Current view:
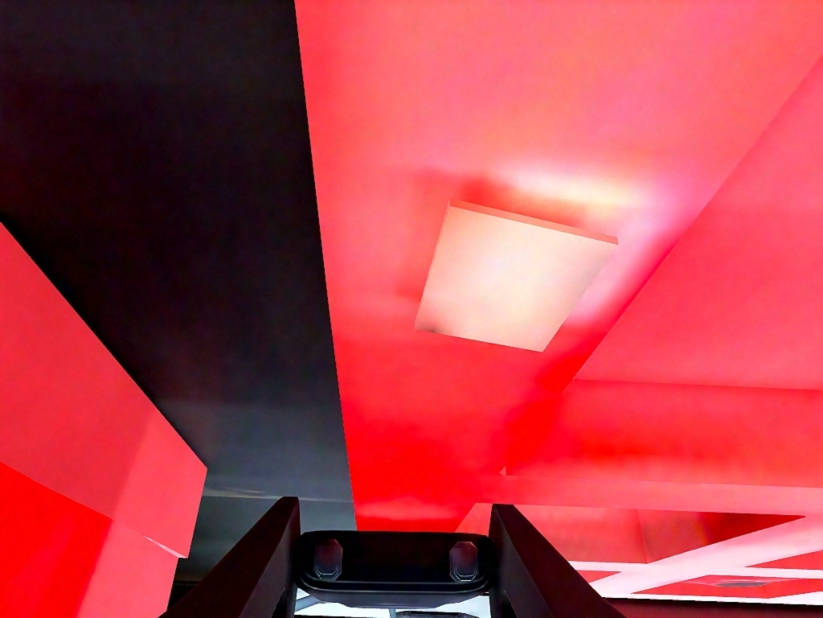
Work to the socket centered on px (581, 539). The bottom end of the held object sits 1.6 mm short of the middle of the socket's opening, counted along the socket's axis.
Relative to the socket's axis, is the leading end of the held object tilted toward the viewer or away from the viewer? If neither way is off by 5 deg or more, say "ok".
ok
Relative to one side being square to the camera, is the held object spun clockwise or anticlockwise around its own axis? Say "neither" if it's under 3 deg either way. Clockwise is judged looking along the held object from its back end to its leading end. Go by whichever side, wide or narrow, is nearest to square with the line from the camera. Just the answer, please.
neither
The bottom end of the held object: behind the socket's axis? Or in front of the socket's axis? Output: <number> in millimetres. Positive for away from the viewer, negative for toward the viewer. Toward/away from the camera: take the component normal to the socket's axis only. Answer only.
0.3
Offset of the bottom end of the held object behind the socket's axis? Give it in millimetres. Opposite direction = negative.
0.3
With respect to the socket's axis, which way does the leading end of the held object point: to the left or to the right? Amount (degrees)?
1 deg left
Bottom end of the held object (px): [393, 546]
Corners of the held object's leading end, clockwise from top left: [289, 528], [502, 532], [468, 559], [312, 556]
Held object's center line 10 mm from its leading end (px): [392, 604]
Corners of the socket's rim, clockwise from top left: [473, 499], [811, 513], [647, 564], [437, 556]
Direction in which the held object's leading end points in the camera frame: [0.01, -0.88, 0.47]
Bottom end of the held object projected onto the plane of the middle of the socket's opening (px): [393, 537]
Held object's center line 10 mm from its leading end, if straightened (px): [390, 604]
